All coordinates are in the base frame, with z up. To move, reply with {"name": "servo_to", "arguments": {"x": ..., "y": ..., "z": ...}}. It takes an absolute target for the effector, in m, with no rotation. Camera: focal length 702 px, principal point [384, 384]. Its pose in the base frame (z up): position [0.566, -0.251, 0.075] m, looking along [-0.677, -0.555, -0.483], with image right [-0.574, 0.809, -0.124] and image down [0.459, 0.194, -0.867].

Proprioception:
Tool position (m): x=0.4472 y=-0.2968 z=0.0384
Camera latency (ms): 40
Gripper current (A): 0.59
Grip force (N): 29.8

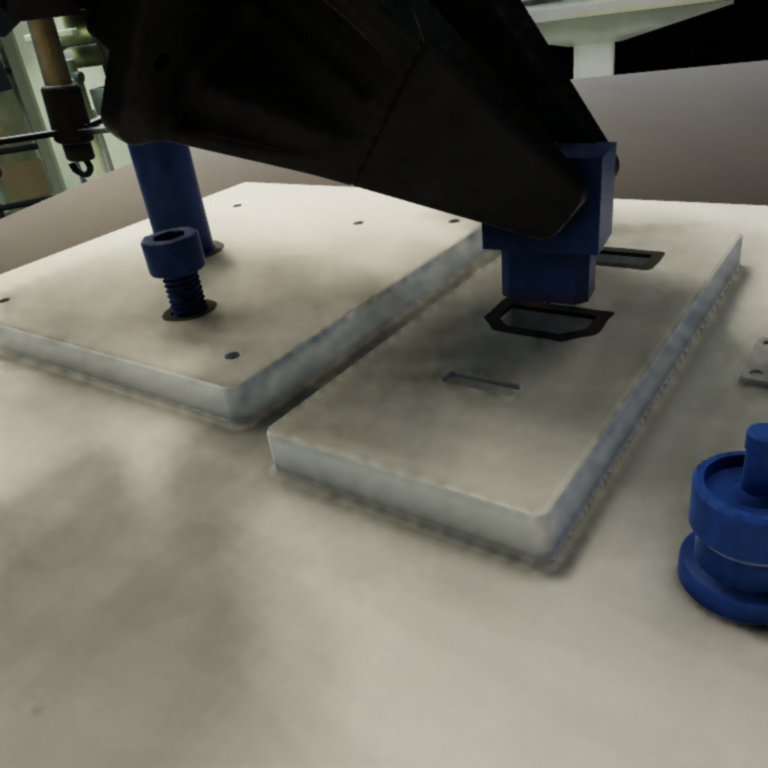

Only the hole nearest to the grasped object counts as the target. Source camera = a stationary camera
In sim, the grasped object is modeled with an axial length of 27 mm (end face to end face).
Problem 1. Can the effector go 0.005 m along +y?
{"name": "servo_to", "arguments": {"x": 0.4472, "y": -0.2918, "z": 0.0384}}
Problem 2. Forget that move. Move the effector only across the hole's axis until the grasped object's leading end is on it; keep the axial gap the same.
{"name": "servo_to", "arguments": {"x": 0.4453, "y": -0.2985, "z": 0.0384}}
